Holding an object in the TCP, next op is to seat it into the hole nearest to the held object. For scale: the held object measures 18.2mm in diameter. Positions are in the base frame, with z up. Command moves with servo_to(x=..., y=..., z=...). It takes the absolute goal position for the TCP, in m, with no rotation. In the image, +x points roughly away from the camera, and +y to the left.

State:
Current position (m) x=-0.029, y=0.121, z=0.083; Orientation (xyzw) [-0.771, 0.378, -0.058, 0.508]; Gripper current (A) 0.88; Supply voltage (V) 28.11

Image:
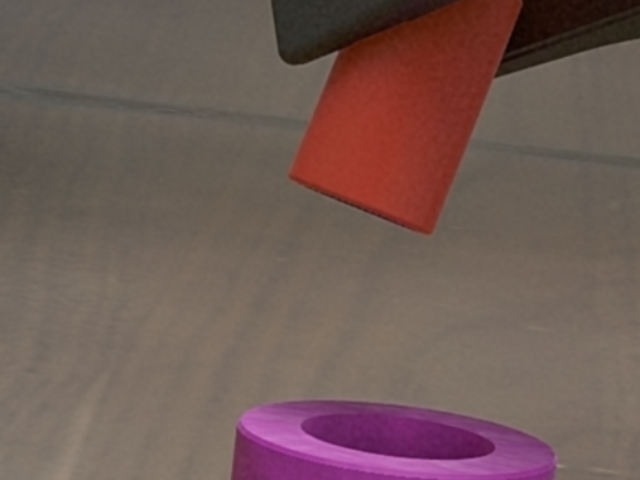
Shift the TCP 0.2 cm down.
servo_to(x=-0.029, y=0.121, z=0.081)

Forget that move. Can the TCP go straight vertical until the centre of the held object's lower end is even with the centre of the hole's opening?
servo_to(x=-0.029, y=0.121, z=0.057)
